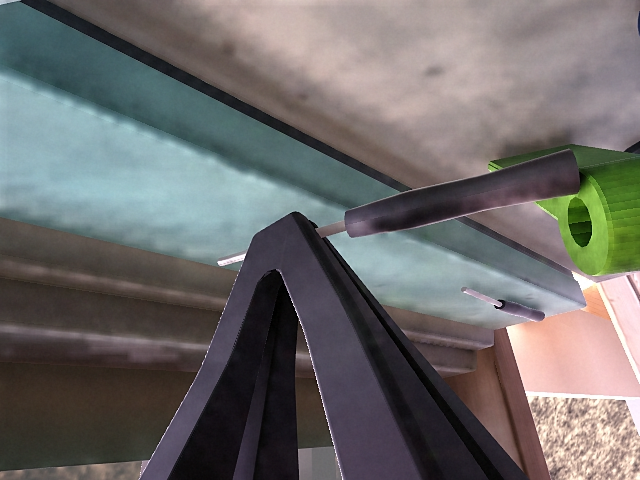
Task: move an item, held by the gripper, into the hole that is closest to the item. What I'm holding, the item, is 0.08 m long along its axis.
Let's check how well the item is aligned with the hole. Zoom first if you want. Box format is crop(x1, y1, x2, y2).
crop(350, 40, 640, 330)
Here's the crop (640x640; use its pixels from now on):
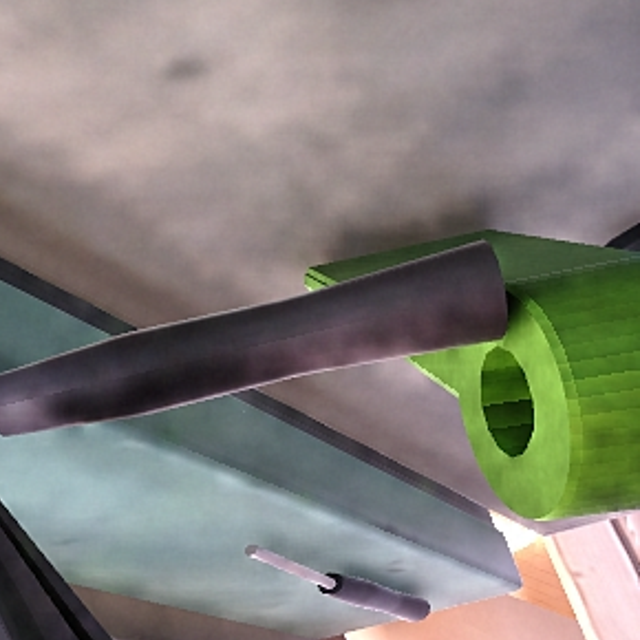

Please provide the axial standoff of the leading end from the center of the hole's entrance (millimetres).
0.7

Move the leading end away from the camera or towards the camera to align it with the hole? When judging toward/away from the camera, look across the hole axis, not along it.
Away

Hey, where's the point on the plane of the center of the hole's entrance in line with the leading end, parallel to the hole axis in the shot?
[503, 287]

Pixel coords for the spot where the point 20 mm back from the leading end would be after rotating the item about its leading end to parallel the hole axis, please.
[207, 344]

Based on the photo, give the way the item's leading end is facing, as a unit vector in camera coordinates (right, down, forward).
[0.89, -0.16, -0.43]

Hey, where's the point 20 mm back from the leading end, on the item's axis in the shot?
[208, 347]

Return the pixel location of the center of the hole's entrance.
[505, 403]

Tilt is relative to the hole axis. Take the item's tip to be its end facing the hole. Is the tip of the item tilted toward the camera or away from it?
toward
